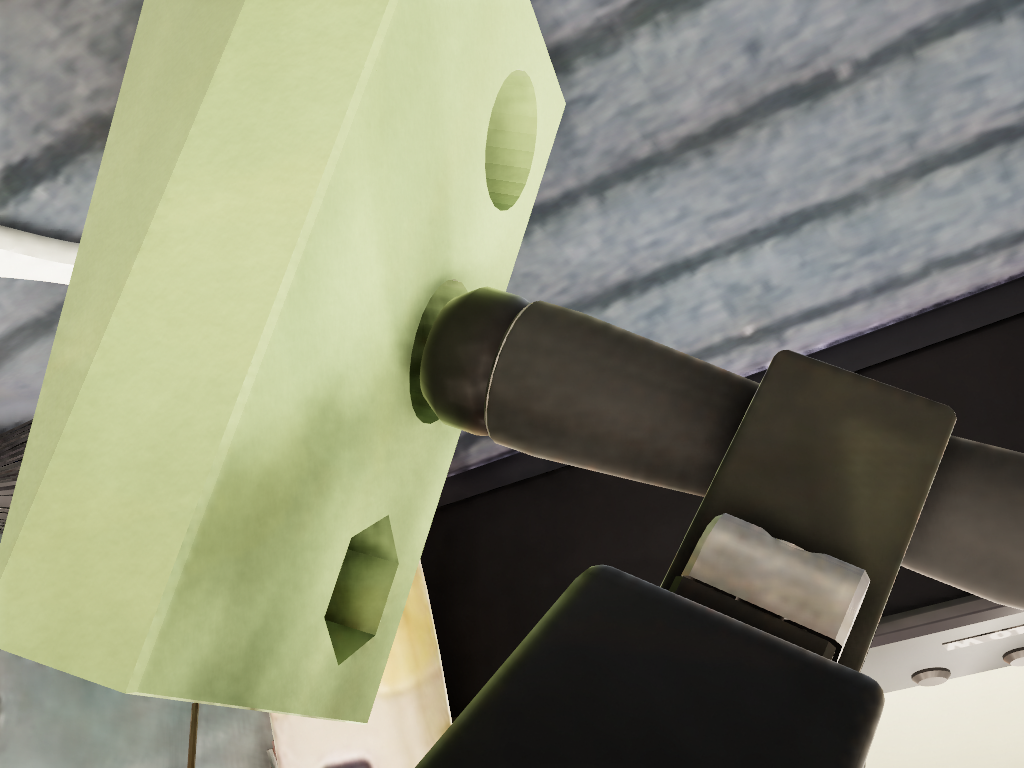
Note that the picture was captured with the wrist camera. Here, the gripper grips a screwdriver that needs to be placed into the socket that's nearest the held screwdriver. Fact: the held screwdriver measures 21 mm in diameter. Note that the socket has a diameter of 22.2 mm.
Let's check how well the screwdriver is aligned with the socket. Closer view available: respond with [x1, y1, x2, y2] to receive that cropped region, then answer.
[290, 60, 850, 620]
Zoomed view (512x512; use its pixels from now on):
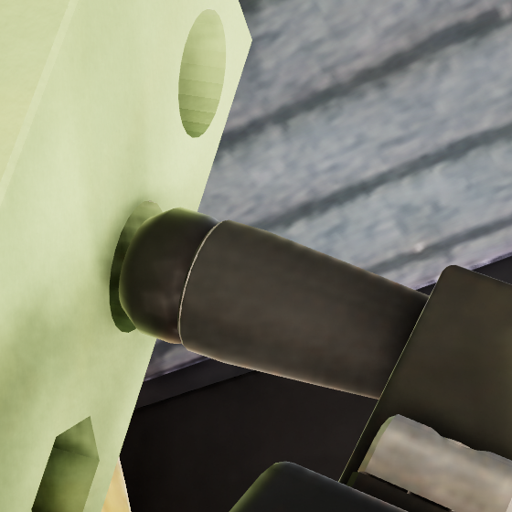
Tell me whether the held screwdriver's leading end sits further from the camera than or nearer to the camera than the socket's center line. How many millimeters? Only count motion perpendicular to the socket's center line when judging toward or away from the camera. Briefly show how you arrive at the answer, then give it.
Leading end at (134, 261), socket at (139, 266)
Gap along the axis ≈ 1.7 mm
Pushed straight in, it lands at (125, 259)
Its miss has a component of 15.3 px nearer to the camera
Scale that way ≈ 2.4 px/mm
Offset = 15.3 / 2.4 = 6.4 mm
Final answer: 6.4 mm nearer
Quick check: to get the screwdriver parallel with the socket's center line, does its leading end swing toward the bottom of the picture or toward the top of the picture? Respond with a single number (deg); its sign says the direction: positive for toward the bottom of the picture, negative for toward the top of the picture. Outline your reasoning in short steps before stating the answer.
Leading end at (134, 261)
30 mm back along its center line: (311, 317)
If it were straight, that would be at (316, 299)
The difference has a component of 19.0 px toward the bottom of the picture
At about 6.69 px/mm, that's 19.0 / 6.69 = 2.8 mm
Its back end leans asin(2.8 / 30) = 5° that way, so its leading end points toward the top of the picture
Final answer: 5
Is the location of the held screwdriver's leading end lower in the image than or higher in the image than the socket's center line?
Higher
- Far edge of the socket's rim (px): (163, 271)
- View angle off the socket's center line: 68°
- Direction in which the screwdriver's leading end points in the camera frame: [-0.90, -0.29, 0.32]
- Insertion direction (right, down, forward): [-0.93, -0.20, 0.32]
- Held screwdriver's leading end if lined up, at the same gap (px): (148, 268)
